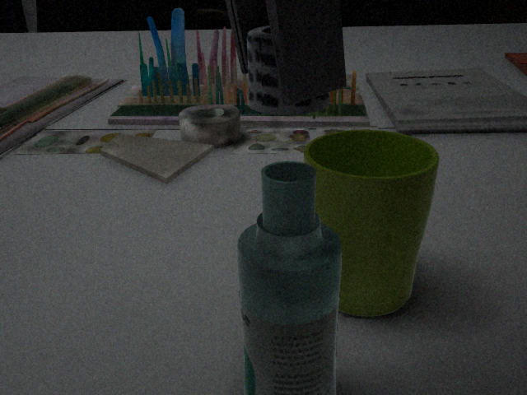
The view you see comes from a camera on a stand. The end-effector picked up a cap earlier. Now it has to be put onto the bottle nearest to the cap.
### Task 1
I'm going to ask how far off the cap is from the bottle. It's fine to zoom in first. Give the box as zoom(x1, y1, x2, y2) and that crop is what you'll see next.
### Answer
zoom(200, 80, 360, 240)
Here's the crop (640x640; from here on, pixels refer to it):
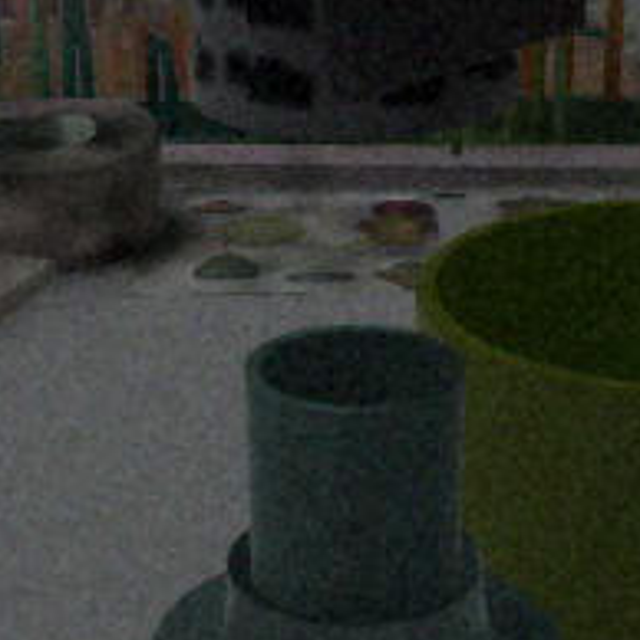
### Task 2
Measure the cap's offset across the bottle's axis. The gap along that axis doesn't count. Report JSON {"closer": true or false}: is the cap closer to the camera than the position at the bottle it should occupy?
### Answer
{"closer": true}
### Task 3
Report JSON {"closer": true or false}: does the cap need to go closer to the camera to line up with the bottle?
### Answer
{"closer": false}
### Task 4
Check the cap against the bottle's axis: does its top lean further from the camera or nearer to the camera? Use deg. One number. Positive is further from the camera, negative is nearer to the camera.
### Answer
-1
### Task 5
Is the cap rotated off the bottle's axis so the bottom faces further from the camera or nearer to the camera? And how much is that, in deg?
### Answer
1° further
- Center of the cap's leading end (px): (355, 88)
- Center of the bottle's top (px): (353, 366)
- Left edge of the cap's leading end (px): (191, 93)
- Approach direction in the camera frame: [0.03, 0.89, 0.45]
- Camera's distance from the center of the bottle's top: 18.8 cm
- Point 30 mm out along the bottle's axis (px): (351, 42)
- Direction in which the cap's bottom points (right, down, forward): [0.04, 0.89, 0.46]
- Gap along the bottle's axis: 27 mm
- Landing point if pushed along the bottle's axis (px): (357, 385)
